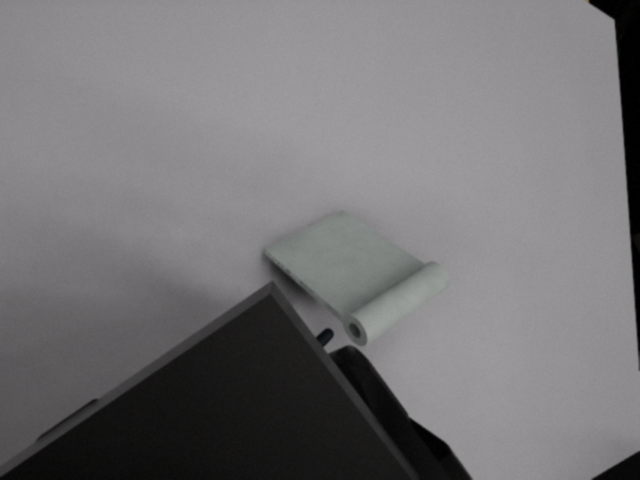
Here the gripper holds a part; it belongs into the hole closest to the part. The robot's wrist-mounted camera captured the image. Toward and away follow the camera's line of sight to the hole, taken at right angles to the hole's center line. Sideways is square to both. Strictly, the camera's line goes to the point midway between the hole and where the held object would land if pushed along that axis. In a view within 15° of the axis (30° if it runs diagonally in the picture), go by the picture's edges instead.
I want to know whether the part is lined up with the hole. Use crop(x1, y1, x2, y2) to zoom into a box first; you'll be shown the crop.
crop(300, 260, 400, 360)
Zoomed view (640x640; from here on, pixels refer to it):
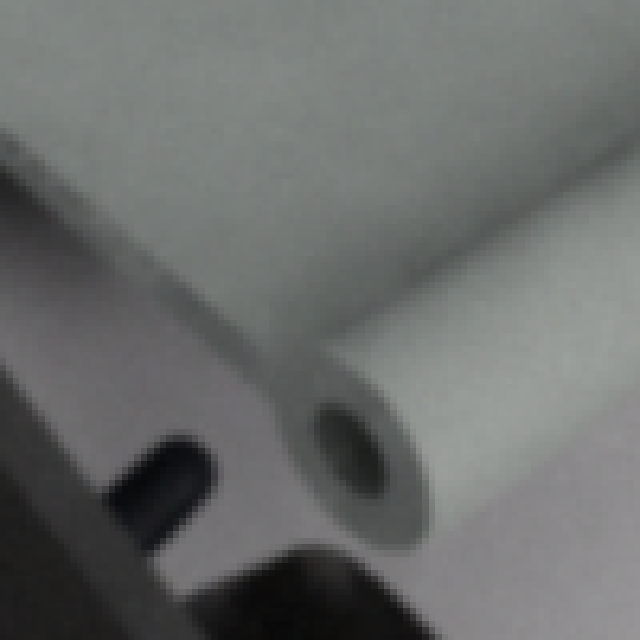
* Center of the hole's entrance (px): (350, 451)
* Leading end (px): (204, 449)
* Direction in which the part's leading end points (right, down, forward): [0.72, -0.64, 0.27]
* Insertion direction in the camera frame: [0.76, -0.39, 0.53]
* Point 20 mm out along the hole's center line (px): (85, 628)
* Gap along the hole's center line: 10 mm
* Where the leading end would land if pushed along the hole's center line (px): (340, 362)
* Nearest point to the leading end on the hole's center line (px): (217, 539)
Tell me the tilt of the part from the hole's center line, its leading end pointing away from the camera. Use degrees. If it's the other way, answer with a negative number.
-18
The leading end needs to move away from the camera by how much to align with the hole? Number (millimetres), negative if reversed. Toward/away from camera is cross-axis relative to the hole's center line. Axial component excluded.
4
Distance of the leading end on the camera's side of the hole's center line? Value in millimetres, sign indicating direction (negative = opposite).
4
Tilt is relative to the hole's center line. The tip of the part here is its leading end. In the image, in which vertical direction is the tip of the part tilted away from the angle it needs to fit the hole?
Up
